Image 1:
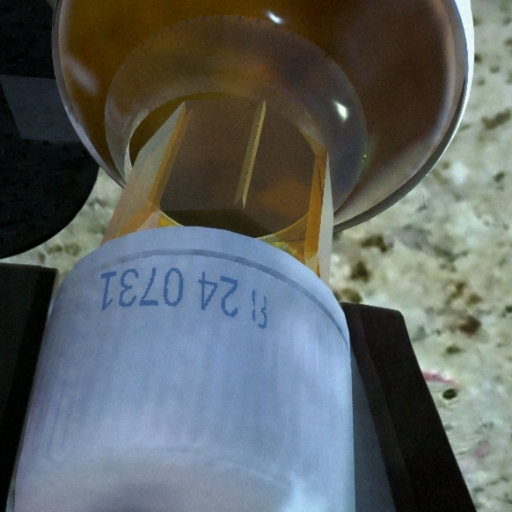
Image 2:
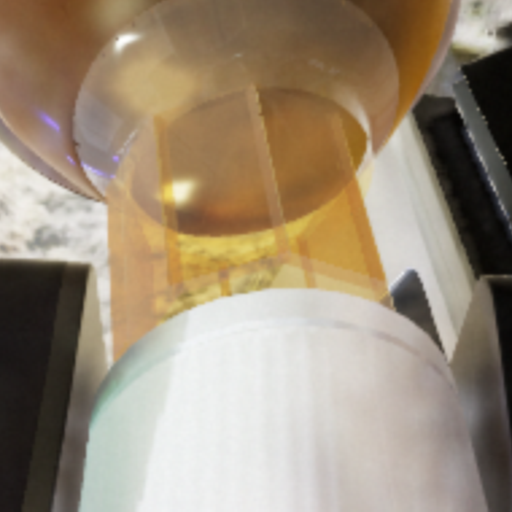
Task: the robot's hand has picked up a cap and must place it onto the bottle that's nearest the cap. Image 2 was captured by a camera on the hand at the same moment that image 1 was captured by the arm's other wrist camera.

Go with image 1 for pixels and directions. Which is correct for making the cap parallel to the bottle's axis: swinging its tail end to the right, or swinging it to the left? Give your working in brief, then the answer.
Leading end at (198, 337)
10 mm back along its center line: (188, 417)
If it were straight, that would be at (180, 407)
The difference has a component of 9.5 px to the right
At about 10.68 px/mm, that's 9.5 / 10.68 = 0.9 mm
Its tail end leans asin(0.9 / 10) = 5° that way, so its leading end points to the left
Answer: Left
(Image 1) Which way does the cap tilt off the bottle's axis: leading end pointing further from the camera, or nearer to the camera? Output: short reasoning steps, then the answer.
Leading end at (198, 337)
10 mm back along its center line: (188, 417)
If it were straight, that would be at (180, 407)
The difference has a component of 8.2 px further from the camera
At about 7.6 px/mm, that's 8.2 / 7.6 = 1.1 mm
Its tail end leans asin(1.1 / 10) = 6° that way, so its leading end points nearer to the camera
Answer: Nearer
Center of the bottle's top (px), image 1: (209, 292)
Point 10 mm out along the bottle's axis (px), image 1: (194, 353)
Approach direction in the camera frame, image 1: [0.18, -0.51, 0.84]
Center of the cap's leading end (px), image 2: (277, 426)
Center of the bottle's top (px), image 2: (265, 355)
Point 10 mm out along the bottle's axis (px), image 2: (282, 454)
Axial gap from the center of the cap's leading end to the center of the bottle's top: 7.4 mm
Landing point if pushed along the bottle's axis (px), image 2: (264, 354)
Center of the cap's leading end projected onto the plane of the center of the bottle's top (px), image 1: (209, 293)
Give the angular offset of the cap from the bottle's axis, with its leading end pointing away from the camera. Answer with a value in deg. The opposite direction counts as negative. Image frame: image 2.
7
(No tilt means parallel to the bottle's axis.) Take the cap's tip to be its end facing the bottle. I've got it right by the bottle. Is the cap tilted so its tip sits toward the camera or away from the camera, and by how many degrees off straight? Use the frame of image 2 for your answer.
Tip away from the camera, 7°
